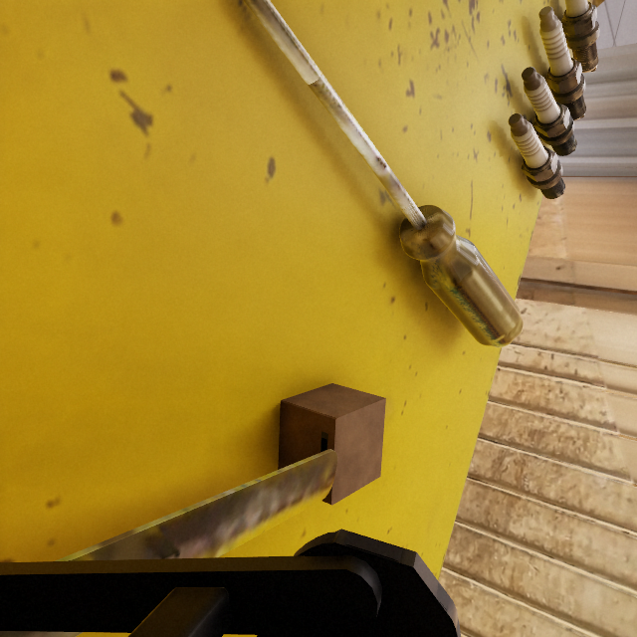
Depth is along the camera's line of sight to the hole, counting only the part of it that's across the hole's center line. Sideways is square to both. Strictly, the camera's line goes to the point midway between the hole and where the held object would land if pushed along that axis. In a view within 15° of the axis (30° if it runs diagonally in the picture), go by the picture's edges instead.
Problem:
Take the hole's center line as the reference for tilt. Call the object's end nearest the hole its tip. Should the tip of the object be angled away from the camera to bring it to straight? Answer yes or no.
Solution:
no
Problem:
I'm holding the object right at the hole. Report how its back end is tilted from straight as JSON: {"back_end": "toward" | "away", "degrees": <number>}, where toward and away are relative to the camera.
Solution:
{"back_end": "toward", "degrees": 12}
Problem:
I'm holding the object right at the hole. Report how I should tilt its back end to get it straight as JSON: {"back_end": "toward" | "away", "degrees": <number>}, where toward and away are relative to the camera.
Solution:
{"back_end": "away", "degrees": 12}
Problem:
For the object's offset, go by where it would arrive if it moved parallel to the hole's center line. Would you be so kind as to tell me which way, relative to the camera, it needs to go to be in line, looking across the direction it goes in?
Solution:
Away from the camera
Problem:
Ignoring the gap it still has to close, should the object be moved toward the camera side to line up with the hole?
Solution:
No
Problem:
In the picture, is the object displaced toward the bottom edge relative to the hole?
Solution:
Yes
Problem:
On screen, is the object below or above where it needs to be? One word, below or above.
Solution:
below
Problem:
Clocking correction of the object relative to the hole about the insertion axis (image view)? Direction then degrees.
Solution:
CCW 4 deg
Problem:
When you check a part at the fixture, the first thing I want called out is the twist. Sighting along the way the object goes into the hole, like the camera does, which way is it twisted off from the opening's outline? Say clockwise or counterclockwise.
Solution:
clockwise
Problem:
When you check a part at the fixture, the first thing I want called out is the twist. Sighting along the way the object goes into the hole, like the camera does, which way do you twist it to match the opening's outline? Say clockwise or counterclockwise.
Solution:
counterclockwise
